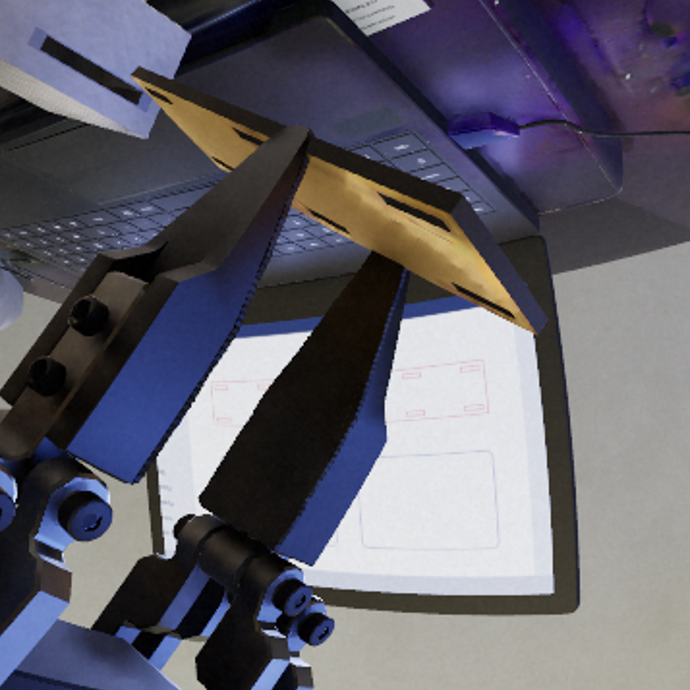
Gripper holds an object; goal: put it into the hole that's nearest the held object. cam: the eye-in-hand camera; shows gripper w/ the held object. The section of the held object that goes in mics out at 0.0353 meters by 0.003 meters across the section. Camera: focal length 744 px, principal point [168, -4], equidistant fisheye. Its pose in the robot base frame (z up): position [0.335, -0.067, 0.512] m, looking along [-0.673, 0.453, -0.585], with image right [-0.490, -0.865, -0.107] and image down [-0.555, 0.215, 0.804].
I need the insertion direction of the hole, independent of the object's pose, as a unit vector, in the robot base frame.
[-0.22, 0.89, -0.41]
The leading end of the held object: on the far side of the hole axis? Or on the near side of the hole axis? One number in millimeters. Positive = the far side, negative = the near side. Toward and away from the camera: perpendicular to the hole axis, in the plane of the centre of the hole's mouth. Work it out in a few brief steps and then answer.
Leading end at [179, 118], hole at [94, 72]
Gap along the axis ≈ 34.9 mm
Pushed straight in, it lands at [101, 100]
Its miss has a component of 13.0 px to the far side
Scale that way ≈ 2.96 px/mm
Offset = 13.0 / 2.96 = 4.4 mm
Answer: 4.4
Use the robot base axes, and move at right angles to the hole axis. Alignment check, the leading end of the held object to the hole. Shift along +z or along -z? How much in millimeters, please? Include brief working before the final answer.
Move toward the bottom of the picture ≈ -7.3 mm, along [-0.35, 0.32, 0.88]
Move to the far side ≈ -4.4 mm, along [-0.91, -0.33, -0.24]
z: -7.3 × 0.88 + -4.4 × -0.24 = -5.4 mm
Answer: -z, 5.4 mm
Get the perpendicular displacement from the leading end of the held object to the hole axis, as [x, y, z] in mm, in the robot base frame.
[6.6, -0.9, -5.4]
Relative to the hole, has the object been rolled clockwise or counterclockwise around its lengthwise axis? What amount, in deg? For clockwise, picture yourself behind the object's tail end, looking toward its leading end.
Clockwise, 16°
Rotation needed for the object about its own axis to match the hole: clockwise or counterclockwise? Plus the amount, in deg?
Counterclockwise, 16°
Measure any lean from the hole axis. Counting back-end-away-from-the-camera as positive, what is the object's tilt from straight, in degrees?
-12 degrees
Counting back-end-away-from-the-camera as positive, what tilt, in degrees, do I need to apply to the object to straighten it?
12 degrees
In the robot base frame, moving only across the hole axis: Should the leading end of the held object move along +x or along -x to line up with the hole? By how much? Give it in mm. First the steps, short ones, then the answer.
Move toward the bottom of the picture ≈ -7.3 mm, along [-0.35, 0.32, 0.88]
Move to the far side ≈ -4.4 mm, along [-0.91, -0.33, -0.24]
x: -7.3 × -0.35 + -4.4 × -0.91 = 6.6 mm
Answer: +x, 6.6 mm
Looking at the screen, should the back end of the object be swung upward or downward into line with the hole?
upward
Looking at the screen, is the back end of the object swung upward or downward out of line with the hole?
downward
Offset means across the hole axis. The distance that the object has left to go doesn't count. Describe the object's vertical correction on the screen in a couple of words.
Move it up
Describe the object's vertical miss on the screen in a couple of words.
Too far down
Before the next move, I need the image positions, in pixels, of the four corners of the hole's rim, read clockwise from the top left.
[47, 35], [143, 92], [137, 105], [40, 49]
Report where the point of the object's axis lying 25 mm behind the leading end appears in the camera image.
[229, 143]
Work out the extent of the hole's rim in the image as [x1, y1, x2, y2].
[40, 35, 143, 105]
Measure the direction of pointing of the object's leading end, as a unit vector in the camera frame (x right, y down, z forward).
[-0.42, -0.07, 0.90]
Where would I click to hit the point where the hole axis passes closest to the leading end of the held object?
[171, 86]
